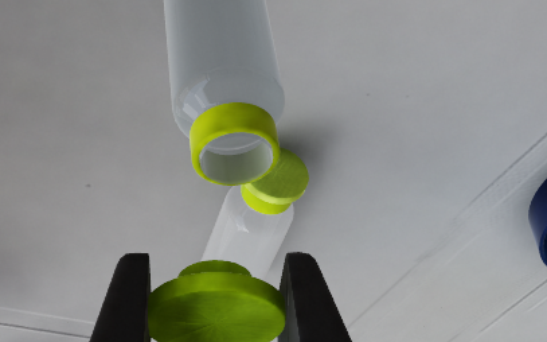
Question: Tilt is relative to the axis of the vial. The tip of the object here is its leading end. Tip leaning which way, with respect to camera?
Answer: Toward the camera.
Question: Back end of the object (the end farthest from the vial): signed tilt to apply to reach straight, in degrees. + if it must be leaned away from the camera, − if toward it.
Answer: -3.5°
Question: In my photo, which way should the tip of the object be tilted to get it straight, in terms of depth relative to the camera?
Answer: Away from the camera
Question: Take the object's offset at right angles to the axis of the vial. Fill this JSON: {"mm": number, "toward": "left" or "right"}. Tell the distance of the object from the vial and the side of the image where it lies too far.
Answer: {"mm": 5.2, "toward": "left"}
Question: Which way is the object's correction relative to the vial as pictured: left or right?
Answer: Right
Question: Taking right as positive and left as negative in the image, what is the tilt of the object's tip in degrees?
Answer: 5.5°
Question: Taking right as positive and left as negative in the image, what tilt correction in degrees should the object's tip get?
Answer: -5.5°
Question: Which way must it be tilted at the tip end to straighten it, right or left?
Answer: left
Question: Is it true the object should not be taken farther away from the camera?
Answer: No
